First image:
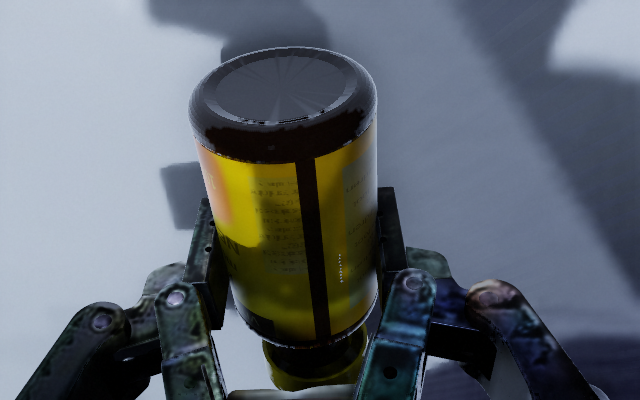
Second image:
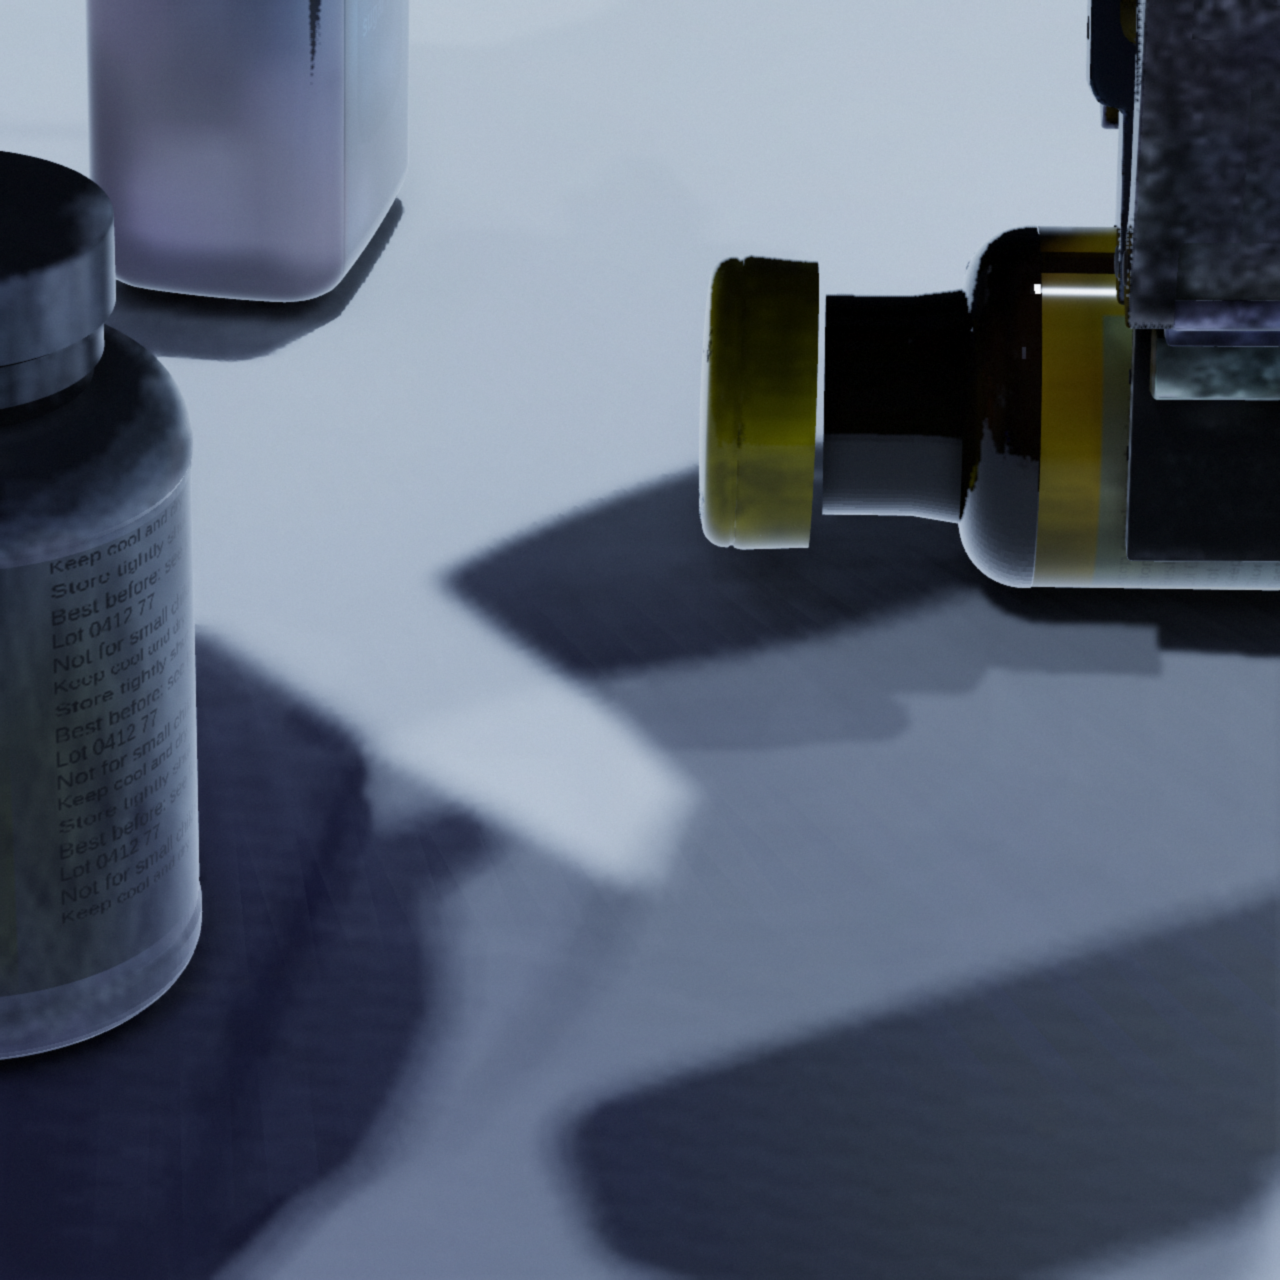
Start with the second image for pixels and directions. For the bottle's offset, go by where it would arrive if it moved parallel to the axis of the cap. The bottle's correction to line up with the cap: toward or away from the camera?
Toward

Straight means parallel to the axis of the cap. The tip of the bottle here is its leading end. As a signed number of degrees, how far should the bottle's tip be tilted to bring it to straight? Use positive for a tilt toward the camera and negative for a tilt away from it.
+2°
